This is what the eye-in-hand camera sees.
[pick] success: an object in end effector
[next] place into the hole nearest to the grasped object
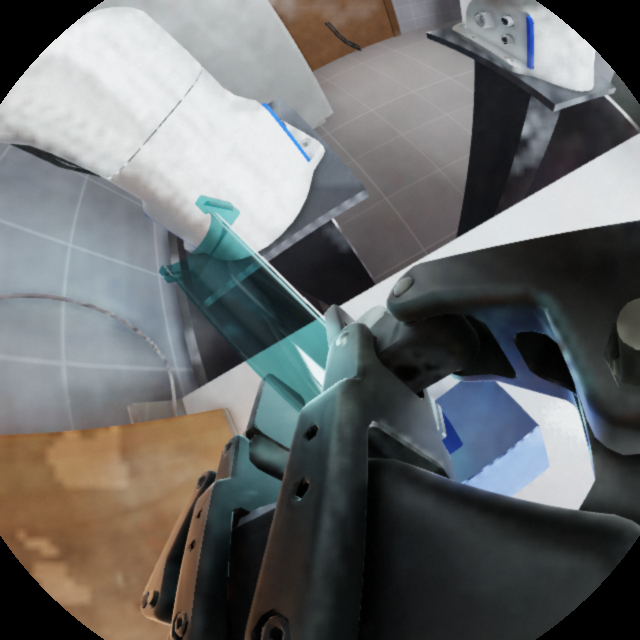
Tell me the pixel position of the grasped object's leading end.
x=404, y=446

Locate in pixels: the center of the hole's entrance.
x=410, y=453

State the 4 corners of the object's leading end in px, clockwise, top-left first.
x=372, y=451, x=440, y=405, x=446, y=436, x=365, y=484

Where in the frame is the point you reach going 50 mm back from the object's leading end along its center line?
x=324, y=371

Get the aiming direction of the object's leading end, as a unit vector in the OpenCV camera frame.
[0.71, 0.70, -0.05]

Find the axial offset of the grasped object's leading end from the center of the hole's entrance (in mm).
8.8 mm

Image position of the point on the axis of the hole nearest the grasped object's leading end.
x=401, y=444

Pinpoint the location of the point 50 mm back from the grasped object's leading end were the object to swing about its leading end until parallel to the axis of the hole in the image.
x=333, y=374

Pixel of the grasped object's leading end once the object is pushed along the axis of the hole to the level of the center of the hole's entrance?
x=413, y=455

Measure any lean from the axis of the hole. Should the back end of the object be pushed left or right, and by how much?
Right, 2°

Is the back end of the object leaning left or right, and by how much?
Left, 2°

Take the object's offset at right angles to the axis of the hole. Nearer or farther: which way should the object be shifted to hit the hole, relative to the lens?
Farther

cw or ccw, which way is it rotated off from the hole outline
cw

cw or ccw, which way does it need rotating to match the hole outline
ccw

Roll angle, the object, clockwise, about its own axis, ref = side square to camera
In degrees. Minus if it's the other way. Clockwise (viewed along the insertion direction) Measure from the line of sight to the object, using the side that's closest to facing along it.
28

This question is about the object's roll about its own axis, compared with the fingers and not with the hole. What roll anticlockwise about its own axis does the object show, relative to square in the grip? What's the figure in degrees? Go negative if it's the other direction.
-9

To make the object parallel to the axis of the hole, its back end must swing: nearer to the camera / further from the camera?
nearer

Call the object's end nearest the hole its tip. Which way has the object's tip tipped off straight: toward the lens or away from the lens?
Toward the lens, by 15°.
